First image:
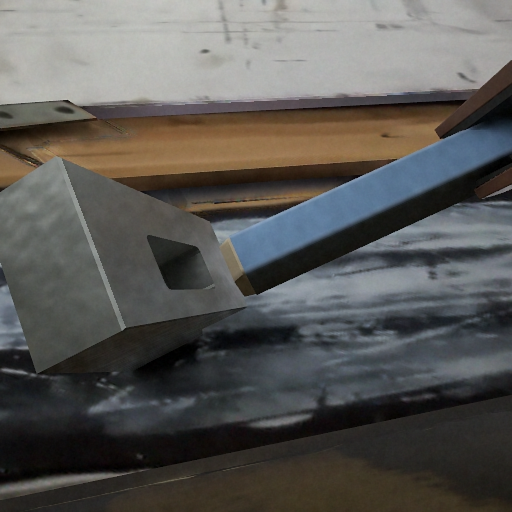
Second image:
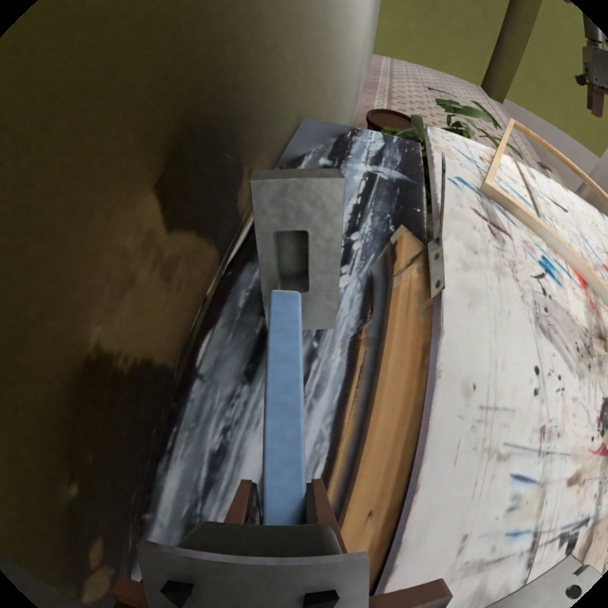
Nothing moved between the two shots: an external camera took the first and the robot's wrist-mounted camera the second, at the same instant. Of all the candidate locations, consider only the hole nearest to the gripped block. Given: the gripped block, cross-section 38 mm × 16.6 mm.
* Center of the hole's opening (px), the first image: (185, 265)
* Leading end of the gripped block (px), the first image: (232, 273)
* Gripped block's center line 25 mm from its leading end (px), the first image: (288, 247)
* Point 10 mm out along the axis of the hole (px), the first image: (209, 252)
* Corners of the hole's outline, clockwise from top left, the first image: (144, 233), (198, 246), (216, 289), (167, 289)
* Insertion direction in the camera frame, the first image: [-0.87, 0.45, 0.20]
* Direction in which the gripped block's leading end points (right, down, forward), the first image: [-0.91, 0.41, -0.03]
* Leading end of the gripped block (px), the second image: (283, 306)
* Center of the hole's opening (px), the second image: (292, 263)
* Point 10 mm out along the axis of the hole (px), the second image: (292, 273)
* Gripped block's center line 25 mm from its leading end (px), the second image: (282, 343)
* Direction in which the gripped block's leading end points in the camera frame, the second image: [-0.02, -0.79, 0.61]
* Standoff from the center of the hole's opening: 7.5 mm
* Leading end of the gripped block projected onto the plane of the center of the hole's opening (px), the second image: (283, 298)
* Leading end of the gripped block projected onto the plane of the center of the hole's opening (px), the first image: (216, 281)
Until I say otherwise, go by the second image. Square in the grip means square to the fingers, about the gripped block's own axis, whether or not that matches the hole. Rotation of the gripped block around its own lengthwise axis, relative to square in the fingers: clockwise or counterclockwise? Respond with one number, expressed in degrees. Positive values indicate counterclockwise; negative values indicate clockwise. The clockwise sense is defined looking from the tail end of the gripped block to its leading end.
-6
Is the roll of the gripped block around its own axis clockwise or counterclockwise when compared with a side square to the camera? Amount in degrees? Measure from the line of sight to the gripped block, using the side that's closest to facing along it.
3° clockwise
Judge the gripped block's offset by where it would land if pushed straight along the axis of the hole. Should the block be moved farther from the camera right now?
No
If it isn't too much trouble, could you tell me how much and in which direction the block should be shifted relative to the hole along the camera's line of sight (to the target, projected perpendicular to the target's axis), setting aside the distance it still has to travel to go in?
24.5 mm toward the camera
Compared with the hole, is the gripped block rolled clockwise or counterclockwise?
Clockwise
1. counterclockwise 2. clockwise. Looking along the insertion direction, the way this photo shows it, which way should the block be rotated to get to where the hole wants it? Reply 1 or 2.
1
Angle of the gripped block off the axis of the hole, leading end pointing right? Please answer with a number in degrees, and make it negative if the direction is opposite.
-1
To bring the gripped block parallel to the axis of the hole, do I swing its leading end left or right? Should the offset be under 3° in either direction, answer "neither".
neither
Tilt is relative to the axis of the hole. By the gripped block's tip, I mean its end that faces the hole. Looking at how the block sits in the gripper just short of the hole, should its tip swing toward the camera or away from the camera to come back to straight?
Its tip should swing 13° away from the camera.
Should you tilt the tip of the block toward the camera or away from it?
away
